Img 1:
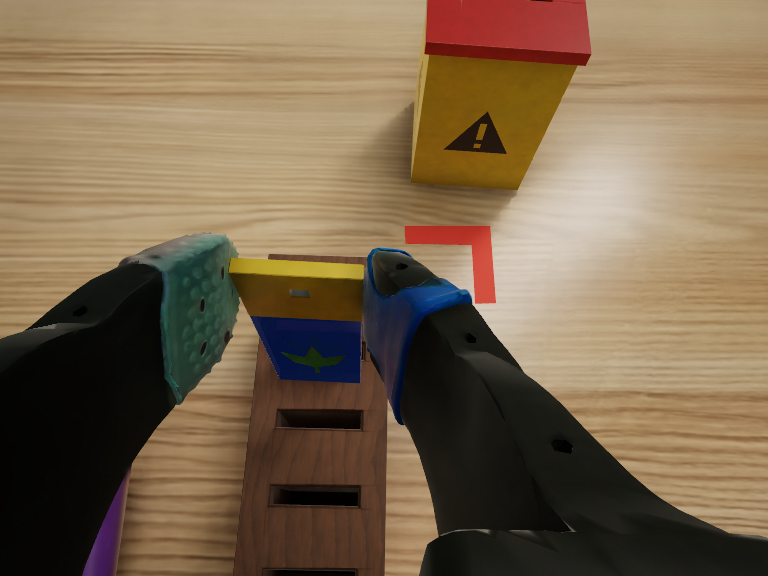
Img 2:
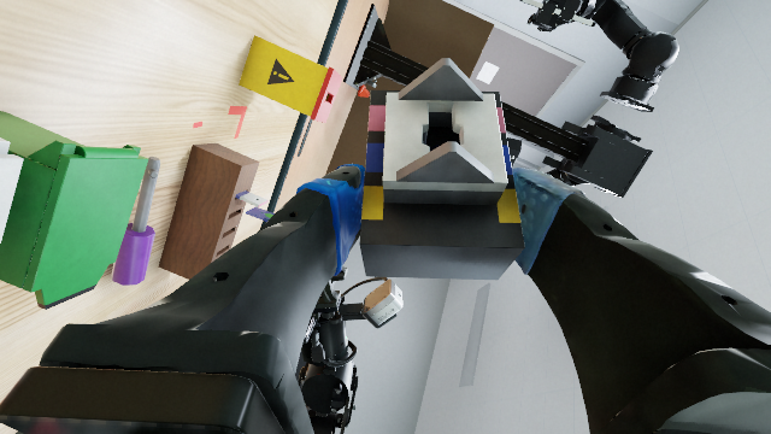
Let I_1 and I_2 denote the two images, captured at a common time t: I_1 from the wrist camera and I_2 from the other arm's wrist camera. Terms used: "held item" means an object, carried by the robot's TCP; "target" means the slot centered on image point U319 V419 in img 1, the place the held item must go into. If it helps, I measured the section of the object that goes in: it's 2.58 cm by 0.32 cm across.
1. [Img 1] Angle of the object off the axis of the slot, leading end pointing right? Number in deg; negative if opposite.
-0.5
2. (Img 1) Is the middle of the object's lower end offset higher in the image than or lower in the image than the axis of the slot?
Higher
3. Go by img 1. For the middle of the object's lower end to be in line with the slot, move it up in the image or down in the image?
Down
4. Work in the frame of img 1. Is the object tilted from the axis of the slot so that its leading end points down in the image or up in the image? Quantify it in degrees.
Down, 3.0°
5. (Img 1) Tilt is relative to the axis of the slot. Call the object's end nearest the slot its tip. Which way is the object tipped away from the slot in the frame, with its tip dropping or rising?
dropping
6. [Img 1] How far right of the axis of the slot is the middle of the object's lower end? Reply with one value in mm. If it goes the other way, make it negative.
1
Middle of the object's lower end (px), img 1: [320, 376]
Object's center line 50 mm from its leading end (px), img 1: [307, 318]
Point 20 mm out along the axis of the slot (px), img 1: [314, 409]
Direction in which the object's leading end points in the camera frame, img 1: [-0.04, 0.42, 0.90]
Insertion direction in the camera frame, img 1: [-0.04, 0.38, 0.93]
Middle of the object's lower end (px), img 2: [250, 210]
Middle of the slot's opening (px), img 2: [235, 213]
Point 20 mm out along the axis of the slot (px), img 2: [251, 221]
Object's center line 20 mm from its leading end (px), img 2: [267, 216]
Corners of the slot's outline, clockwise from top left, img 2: [229, 214], [241, 208], [240, 213], [228, 219]
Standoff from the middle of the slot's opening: 15 mm
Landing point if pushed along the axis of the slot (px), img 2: [238, 204]
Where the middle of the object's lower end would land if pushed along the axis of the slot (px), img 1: [323, 386]
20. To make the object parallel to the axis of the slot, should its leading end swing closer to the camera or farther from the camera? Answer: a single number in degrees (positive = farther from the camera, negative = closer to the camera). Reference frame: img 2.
-0.7
